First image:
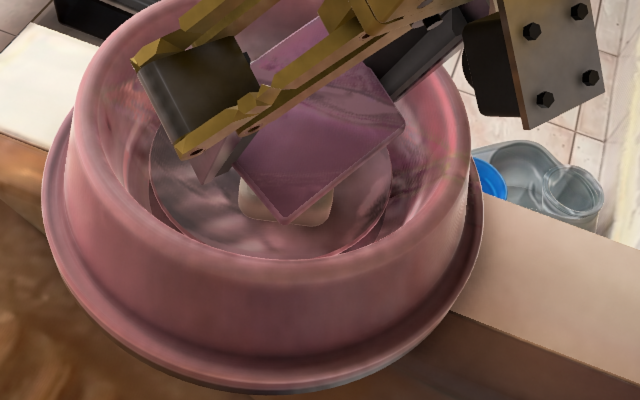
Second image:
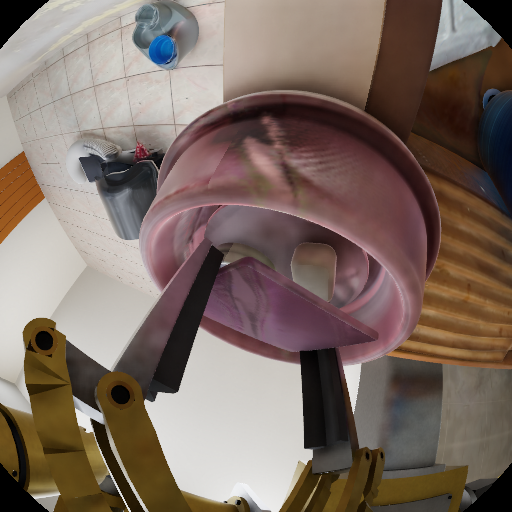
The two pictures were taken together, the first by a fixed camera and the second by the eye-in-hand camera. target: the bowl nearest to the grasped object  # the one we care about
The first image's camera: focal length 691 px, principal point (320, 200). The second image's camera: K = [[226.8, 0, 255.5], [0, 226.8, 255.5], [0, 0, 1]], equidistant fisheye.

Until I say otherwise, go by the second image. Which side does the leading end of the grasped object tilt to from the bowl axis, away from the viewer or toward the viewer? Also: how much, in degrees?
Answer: 0°
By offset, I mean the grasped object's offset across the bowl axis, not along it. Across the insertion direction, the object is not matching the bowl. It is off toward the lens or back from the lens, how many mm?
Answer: Toward the lens, 13.0 mm.
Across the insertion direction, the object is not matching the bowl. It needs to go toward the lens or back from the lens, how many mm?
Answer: Back from the lens, 13.0 mm.
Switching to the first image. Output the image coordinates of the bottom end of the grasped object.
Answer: (305, 116)
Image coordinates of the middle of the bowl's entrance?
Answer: (278, 104)
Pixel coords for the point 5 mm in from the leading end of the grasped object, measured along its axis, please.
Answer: (306, 107)
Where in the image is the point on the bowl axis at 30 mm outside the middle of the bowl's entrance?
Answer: (284, 52)
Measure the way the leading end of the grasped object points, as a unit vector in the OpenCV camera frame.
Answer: [-0.13, 0.57, 0.82]
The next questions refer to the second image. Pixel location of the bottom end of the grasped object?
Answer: (268, 311)
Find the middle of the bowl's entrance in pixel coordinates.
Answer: (263, 317)
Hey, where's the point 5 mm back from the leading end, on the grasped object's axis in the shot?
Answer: (265, 319)
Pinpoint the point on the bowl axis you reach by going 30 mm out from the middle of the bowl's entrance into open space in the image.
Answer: (246, 365)
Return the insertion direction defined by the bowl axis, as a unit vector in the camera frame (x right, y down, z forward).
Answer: [0.31, -0.72, 0.63]
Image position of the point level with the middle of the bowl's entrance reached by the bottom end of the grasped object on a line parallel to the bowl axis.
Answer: (269, 308)
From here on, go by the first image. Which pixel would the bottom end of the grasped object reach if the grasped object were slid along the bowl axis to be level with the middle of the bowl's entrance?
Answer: (304, 119)
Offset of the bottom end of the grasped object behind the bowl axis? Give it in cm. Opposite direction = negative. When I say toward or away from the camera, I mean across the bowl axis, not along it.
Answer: -0.57
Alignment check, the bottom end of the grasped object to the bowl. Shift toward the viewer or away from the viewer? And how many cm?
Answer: 0.57 cm away
